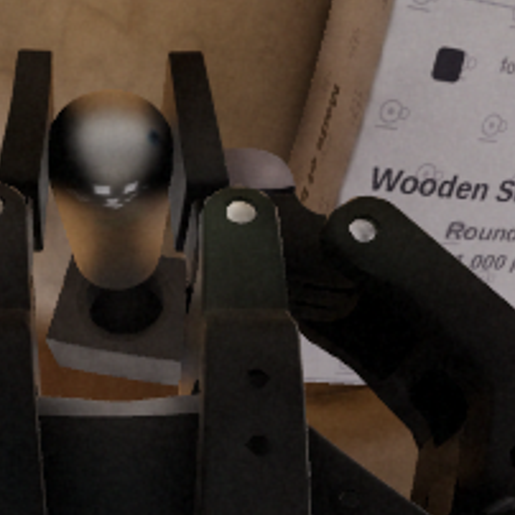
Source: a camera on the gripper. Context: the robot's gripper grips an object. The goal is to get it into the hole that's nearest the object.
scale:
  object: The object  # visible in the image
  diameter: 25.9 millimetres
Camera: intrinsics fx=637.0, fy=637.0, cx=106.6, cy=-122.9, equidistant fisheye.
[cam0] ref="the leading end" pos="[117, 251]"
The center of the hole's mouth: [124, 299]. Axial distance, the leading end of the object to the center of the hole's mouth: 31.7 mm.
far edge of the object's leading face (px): [111, 213]
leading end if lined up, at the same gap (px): [119, 262]
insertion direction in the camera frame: [0.07, 0.86, 0.50]
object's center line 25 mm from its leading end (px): [115, 229]
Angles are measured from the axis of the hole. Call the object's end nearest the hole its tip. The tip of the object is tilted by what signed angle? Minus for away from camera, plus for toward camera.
-12.0°
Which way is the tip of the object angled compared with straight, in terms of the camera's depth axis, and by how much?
Away from the camera, 12.0°
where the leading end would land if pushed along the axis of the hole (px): [122, 289]
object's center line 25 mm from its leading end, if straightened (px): [111, 212]
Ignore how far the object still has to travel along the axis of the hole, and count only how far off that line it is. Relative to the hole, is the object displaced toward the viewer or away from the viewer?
Away from the viewer
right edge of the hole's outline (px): [163, 294]
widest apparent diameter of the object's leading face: 85 px
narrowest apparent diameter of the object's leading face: 77 px
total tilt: 12.1°
